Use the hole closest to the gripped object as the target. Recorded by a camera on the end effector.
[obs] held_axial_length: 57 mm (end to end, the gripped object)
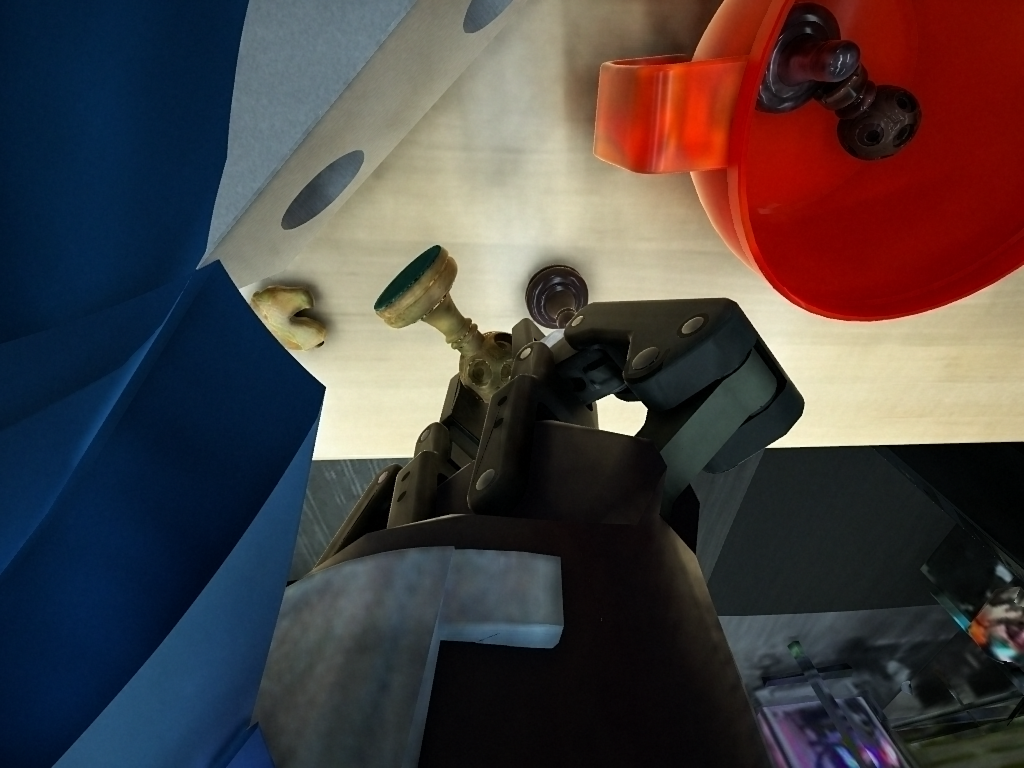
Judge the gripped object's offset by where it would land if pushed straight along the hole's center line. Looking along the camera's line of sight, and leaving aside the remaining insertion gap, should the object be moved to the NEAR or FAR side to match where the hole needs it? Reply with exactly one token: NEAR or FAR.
NEAR

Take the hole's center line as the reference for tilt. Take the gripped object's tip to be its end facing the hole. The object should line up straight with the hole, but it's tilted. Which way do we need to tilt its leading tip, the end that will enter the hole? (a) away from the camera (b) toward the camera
a

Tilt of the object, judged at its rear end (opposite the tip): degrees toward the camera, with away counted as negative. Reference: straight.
-11°

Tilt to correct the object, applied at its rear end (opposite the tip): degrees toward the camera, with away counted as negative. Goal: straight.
11°
